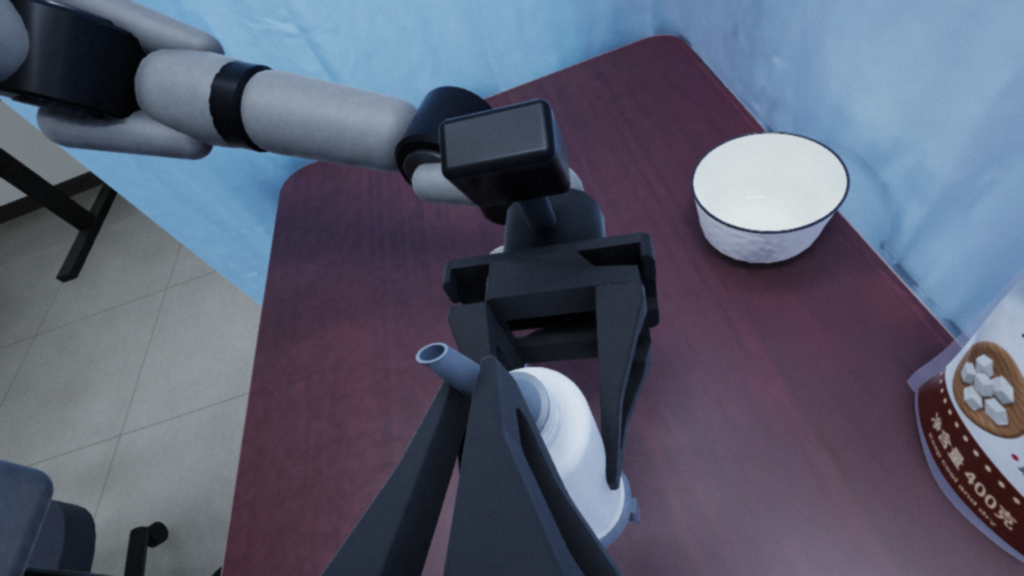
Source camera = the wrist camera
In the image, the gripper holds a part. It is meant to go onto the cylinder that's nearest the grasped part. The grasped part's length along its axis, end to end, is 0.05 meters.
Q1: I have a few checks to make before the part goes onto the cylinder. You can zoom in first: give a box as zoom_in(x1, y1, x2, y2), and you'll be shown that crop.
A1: zoom_in(390, 290, 620, 520)
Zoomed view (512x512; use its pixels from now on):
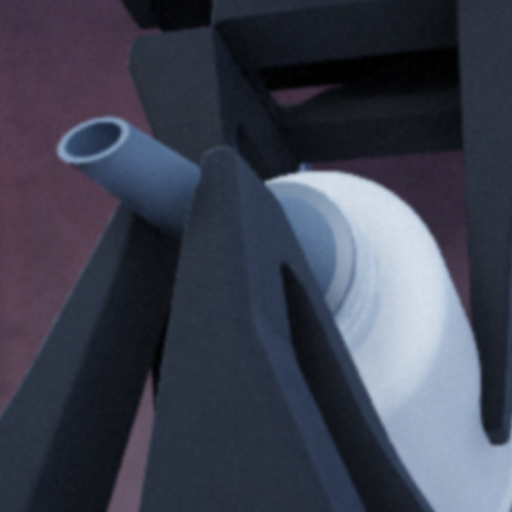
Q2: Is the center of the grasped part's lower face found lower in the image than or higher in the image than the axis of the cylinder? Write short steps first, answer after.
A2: Bottom at (277, 263), cylinder at (277, 260)
Gap along the axis ≈ 6.7 mm
Pushed straight on, it lands at (289, 281)
Its miss has a component of 21.7 px down in the image
Scale that way ≈ 6.8 px/mm
Offset = 21.7 / 6.8 = 3.2 mm
Answer: Lower
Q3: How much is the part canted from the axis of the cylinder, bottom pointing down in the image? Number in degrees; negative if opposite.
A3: -5
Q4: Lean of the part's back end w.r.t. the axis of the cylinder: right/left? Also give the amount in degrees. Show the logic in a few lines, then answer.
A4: Bottom at (277, 263)
30 mm back along its center line: (173, 193)
If it were straight, that would be at (208, 166)
The difference has a component of 35.1 px left
At about 8.4 px/mm, that's 35.1 / 8.4 = 4.2 mm
Its back end leans asin(4.2 / 30) = 8° that way, so its bottom points right
Answer: Left, 8 degrees
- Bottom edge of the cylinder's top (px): (277, 349)
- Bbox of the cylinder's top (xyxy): [194, 180, 364, 349]
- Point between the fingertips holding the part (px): (204, 189)
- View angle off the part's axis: 28 degrees
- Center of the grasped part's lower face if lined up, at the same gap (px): (264, 242)
